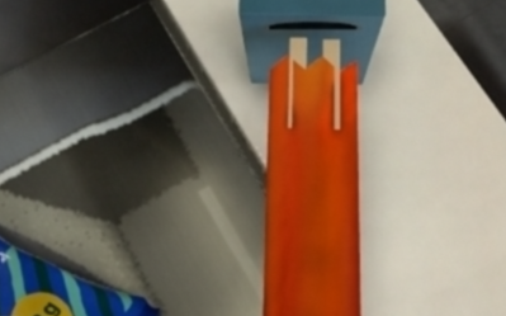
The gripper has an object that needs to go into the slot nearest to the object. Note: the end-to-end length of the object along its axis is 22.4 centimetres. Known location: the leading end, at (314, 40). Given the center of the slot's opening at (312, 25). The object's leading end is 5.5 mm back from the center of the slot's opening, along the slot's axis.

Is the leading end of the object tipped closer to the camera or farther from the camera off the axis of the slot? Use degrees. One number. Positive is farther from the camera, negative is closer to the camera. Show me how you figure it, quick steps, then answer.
If it were straight, the object would be seen about 65° from end-on
It's seen about 65° from end-on
Its tail end leans 65 - 65 = 0°
Answer: 0
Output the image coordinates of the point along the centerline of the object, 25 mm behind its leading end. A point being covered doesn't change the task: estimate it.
(314, 120)
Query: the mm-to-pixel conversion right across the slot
3.3
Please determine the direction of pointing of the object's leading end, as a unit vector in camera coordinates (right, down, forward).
[0.01, -0.96, 0.27]
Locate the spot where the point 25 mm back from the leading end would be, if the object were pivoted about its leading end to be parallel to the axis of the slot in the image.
(314, 120)
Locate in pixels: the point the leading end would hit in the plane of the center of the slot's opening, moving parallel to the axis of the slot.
(314, 23)
